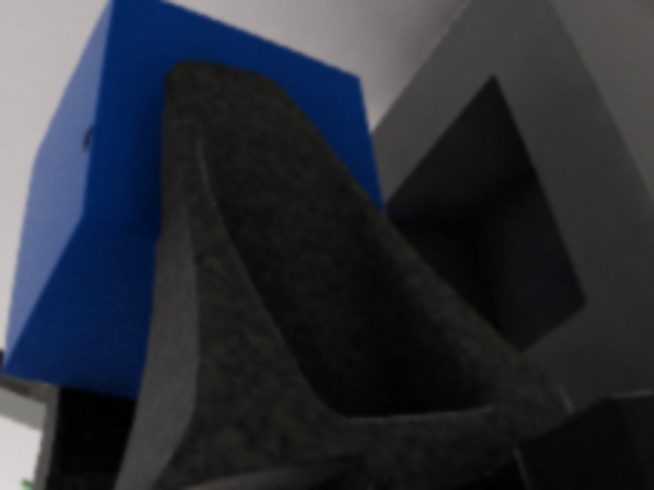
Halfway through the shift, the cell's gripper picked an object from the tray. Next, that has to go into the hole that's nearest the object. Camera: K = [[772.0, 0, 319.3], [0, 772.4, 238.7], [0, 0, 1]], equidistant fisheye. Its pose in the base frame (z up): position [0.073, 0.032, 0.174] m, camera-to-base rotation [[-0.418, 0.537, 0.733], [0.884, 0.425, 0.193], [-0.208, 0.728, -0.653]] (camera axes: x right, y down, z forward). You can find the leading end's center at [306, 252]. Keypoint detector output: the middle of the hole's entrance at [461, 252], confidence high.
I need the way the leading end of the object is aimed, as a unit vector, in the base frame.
[0.13, 0.94, -0.31]

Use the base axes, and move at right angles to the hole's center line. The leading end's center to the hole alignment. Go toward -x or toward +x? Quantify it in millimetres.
7.4 mm -x

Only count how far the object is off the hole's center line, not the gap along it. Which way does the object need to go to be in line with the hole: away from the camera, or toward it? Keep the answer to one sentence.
It needs to go toward the camera.

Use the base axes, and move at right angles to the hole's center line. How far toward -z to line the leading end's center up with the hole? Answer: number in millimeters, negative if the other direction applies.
-1.8

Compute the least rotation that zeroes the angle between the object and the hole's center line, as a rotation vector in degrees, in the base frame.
[-7, 3, 7]

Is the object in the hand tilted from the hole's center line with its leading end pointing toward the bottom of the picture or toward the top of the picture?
down

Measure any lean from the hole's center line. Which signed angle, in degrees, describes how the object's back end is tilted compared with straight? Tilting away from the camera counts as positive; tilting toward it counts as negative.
-2°

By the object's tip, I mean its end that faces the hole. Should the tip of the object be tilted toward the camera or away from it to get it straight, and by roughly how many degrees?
Toward the camera, 2°

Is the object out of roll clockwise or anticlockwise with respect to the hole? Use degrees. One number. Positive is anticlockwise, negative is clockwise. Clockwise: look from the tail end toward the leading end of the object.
+1
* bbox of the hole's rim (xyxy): [374, 72, 587, 420]
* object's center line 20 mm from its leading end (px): [210, 225]
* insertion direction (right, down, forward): [0.89, 0.08, 0.45]
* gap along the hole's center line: 30.7 mm
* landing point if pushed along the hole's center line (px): [439, 263]
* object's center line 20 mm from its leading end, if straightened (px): [205, 244]
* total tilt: 10°
